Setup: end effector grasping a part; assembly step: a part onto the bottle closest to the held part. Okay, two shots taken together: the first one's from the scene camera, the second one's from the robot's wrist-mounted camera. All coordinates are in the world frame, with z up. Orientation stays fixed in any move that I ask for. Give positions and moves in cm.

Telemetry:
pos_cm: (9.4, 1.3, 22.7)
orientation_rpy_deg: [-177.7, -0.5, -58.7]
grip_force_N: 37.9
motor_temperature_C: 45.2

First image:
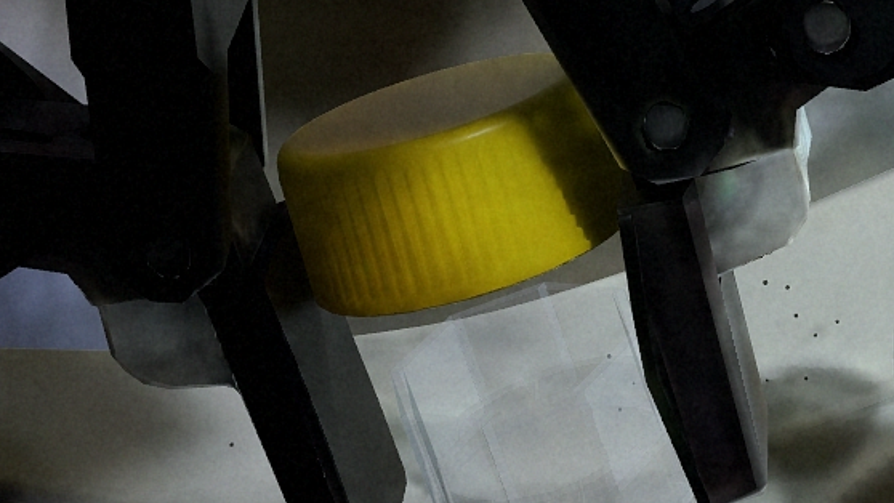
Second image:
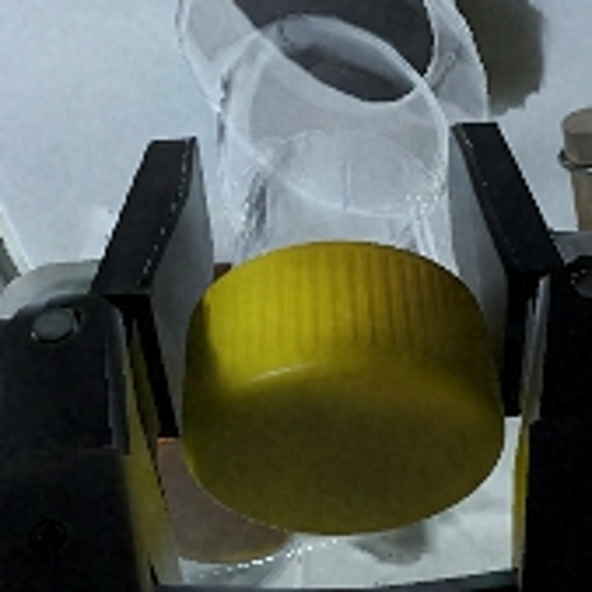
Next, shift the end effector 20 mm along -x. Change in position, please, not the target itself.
(-2.0, 0.0, 0.0)
